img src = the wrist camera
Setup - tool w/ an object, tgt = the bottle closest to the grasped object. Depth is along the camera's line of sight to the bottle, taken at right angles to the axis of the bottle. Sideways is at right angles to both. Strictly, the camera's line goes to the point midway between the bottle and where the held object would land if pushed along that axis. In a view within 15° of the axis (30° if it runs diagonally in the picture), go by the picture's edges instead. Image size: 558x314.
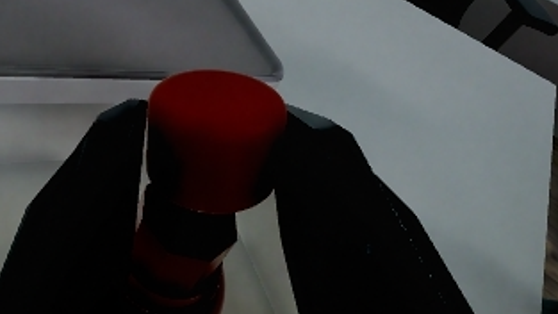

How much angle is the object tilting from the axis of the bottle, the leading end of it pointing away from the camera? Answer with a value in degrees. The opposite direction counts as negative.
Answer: -7
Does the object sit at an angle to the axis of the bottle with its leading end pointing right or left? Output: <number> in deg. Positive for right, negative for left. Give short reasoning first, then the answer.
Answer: Leading end at (210, 169)
20 mm back along its center line: (217, 94)
If it were straight, that would be at (243, 110)
The difference has a component of 30.5 px left
At about 4.72 px/mm, that's 30.5 / 4.72 = 6.5 mm
Its tail end leans asin(6.5 / 20) = 19° that way, so its leading end points right
Answer: 19
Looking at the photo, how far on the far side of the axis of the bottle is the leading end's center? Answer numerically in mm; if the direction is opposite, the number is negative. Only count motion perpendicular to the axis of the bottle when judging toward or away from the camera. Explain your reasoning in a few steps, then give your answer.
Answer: Leading end at (210, 169), bottle at (191, 211)
Gap along the axis ≈ 9.7 mm
Pushed straight on, it lands at (197, 193)
Its miss has a component of 18.7 px away from the camera
Scale that way ≈ 3.19 px/mm
Offset = 18.7 / 3.19 = 5.9 mm
Answer: 5.9
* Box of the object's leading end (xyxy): [146, 135, 275, 214]
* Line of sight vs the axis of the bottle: 39°
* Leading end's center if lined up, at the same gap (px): (204, 187)
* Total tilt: 20°
